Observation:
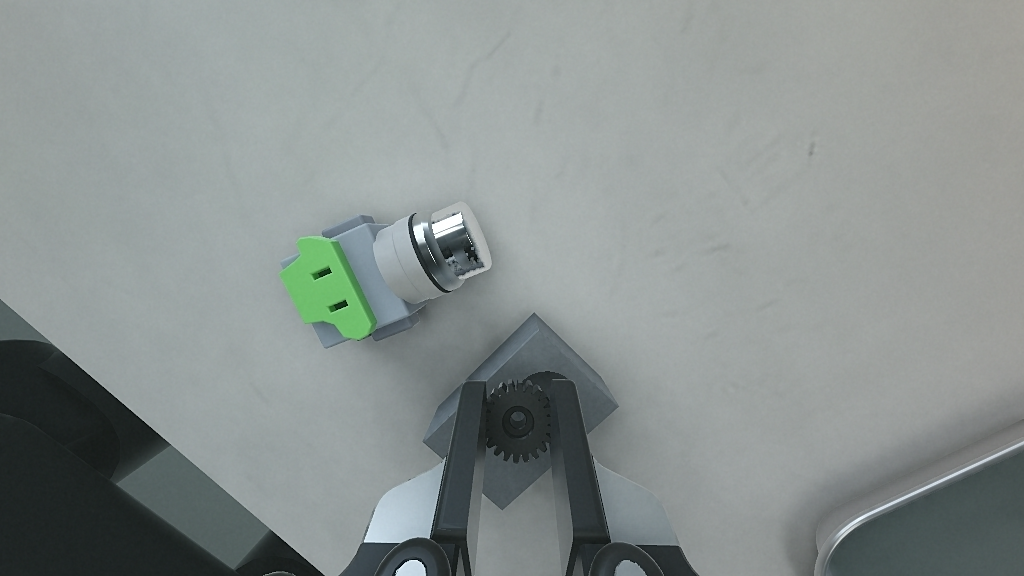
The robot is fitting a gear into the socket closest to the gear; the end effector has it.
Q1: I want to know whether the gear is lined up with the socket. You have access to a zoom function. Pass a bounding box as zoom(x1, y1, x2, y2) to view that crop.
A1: zoom(440, 310, 630, 500)
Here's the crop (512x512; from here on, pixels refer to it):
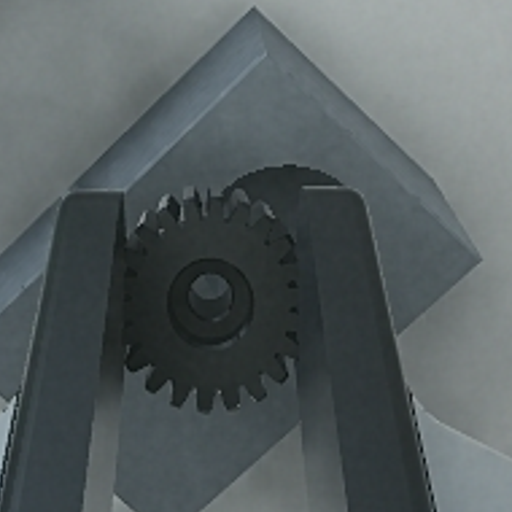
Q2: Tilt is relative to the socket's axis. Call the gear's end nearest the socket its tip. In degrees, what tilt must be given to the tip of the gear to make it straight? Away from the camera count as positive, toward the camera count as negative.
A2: -19°
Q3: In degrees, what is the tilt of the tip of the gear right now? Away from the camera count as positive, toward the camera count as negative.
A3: +19°
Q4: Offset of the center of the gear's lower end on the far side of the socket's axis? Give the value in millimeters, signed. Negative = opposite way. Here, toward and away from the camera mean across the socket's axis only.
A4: -4
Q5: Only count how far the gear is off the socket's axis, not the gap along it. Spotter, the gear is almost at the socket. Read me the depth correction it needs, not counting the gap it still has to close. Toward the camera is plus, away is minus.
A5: -4 mm
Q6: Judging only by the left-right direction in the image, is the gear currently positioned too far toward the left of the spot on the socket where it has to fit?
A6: Yes
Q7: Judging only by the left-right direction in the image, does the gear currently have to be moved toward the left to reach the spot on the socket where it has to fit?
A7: No
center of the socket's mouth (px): (285, 247)
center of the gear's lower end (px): (209, 278)
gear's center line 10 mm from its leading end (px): (210, 299)
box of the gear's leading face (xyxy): [118, 184, 301, 375]
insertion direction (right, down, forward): [0.01, -0.16, 0.99]
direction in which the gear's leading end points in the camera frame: [0.01, 0.17, 0.99]
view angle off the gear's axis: 12 deg
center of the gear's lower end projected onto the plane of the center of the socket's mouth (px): (209, 228)
